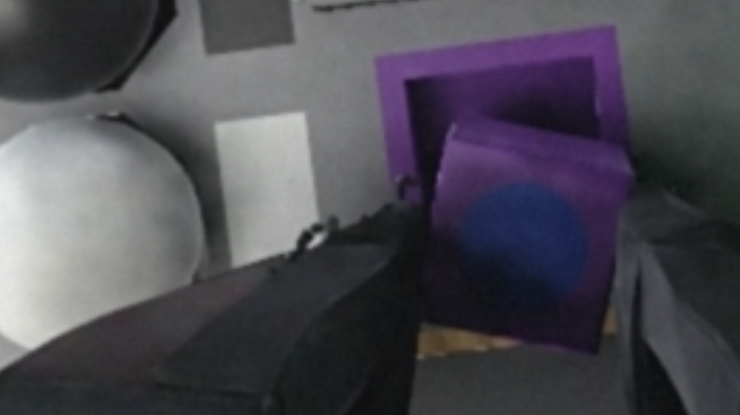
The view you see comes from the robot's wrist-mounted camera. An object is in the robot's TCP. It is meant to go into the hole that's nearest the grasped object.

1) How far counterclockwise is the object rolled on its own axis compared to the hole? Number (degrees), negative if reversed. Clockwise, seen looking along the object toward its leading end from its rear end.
-18
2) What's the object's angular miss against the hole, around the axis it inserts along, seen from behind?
18 degrees clockwise
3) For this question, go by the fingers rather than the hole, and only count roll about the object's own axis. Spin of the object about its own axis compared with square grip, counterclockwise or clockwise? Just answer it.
clockwise
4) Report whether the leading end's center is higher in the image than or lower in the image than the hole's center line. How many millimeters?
lower, 6.3 mm
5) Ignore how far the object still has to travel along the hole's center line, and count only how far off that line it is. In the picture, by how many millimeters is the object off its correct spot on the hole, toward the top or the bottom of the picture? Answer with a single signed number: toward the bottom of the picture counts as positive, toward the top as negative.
+6.3 mm
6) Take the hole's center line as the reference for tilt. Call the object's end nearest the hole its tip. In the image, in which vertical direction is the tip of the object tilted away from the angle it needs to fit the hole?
Up
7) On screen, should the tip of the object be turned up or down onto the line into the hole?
down
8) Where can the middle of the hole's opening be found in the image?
x=509, y=161
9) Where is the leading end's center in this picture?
x=524, y=211
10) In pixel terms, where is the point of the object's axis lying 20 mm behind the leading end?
x=522, y=244
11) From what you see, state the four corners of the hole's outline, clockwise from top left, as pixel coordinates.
x=403, y=78, x=595, y=56, x=616, y=245, x=424, y=267
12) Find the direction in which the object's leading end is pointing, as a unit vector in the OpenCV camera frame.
[0.02, -0.09, 1.00]
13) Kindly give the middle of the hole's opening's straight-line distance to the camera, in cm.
18.2 cm
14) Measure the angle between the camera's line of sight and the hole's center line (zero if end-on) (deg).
4°
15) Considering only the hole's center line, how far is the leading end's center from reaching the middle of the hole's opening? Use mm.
Unclear when looking along the axis: roughly 0 to 7 mm. A side view would help.
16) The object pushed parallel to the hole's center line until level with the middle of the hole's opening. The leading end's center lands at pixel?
x=524, y=209
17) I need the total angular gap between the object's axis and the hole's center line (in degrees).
5°
